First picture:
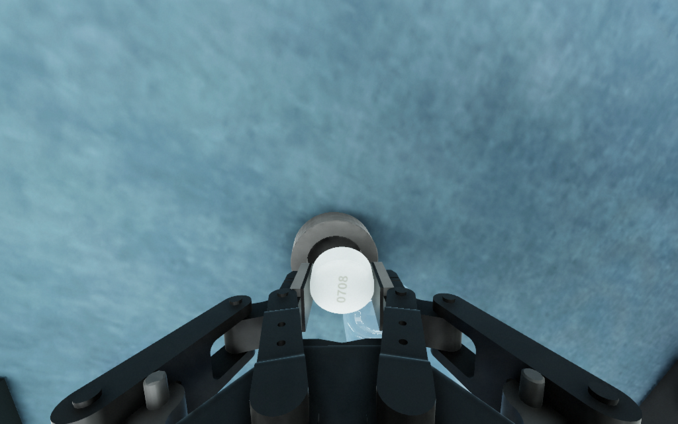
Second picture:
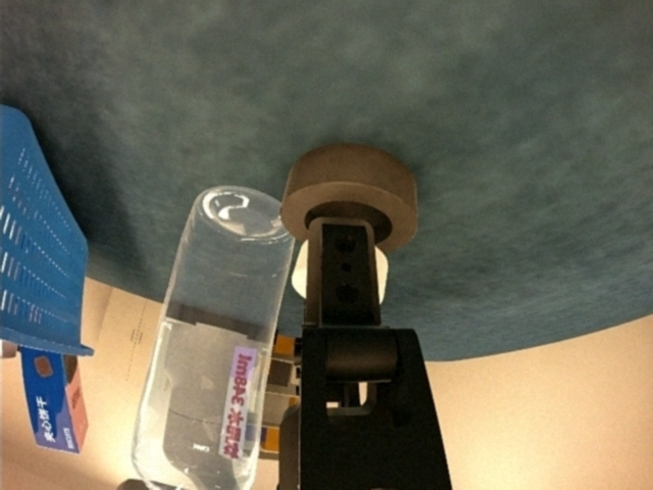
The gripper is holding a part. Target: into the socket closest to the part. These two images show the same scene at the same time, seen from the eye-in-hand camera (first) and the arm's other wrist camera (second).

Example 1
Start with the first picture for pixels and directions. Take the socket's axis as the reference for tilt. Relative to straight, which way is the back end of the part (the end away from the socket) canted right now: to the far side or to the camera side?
Far side
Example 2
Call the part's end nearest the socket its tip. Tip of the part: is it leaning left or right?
Right.
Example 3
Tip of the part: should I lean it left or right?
Left.
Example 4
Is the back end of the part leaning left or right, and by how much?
Left, 6°
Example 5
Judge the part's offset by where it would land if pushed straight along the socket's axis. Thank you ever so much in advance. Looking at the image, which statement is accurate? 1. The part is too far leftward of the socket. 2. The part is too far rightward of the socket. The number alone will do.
2
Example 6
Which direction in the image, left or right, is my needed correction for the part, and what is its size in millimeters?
Left, 3.1 mm
